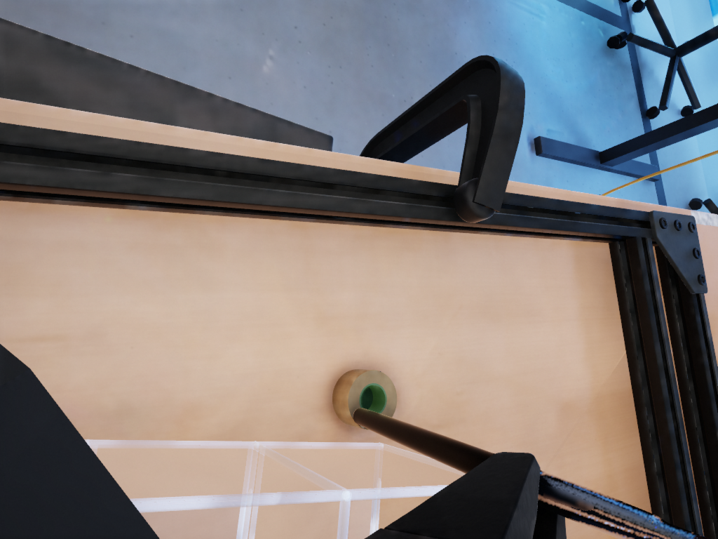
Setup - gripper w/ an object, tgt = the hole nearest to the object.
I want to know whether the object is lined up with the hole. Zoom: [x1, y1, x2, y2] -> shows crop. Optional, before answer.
[320, 360, 420, 460]
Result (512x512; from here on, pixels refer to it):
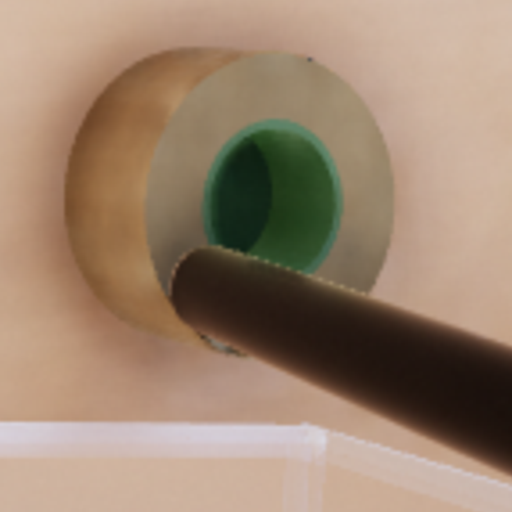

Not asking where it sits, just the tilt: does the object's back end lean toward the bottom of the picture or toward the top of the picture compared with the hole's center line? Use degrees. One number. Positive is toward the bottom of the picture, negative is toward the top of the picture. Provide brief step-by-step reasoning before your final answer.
Leading end at (197, 283)
30 mm back along its center line: (400, 367)
If it were straight, that would be at (407, 330)
The difference has a component of 38.2 px toward the bottom of the picture
At about 15.18 px/mm, that's 38.2 / 15.18 = 2.5 mm
Its back end leans asin(2.5 / 30) = 5° that way, so its leading end points toward the top of the picture
=> 5

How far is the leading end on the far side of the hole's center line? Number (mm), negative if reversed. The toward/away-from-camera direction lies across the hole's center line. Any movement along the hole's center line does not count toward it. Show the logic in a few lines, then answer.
Leading end at (197, 283), hole at (273, 204)
Gap along the axis ≈ 1.7 mm
Pushed straight in, it lands at (187, 281)
Its miss has a component of 72.1 px nearer to the camera
Scale that way ≈ 10.41 px/mm
Offset = 72.1 / 10.41 = 6.9 mm
=> -6.9
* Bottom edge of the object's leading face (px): (189, 325)
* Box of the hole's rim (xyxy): [210, 128, 335, 280]
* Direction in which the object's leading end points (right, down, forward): [-0.47, 0.09, 0.88]
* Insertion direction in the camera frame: [-0.49, 0.17, 0.86]
